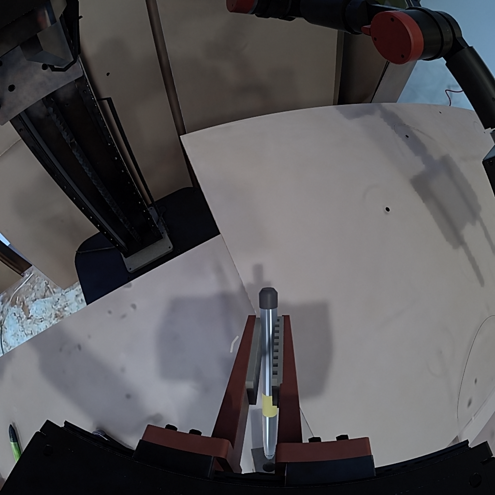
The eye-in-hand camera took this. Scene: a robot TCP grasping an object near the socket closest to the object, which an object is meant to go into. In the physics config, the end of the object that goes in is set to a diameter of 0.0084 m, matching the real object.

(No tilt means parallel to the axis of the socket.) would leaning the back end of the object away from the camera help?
no
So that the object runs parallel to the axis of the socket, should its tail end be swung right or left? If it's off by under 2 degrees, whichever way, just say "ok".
ok
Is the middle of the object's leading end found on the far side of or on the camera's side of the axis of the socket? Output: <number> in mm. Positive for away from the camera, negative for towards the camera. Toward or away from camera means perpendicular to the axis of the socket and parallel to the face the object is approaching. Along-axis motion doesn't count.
-0.1
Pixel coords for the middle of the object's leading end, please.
(269, 459)
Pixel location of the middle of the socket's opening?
(269, 467)
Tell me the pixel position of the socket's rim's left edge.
(262, 467)
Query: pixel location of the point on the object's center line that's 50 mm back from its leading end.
(269, 414)
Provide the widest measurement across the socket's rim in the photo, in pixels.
14 px
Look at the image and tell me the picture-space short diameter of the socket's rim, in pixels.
10 px
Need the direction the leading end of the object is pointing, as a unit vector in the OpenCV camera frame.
[0.04, 1.00, 0.08]
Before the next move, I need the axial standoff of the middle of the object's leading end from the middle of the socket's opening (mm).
11.0 mm
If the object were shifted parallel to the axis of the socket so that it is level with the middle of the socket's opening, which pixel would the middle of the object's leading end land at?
(269, 467)
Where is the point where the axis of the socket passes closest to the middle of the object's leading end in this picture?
(269, 459)
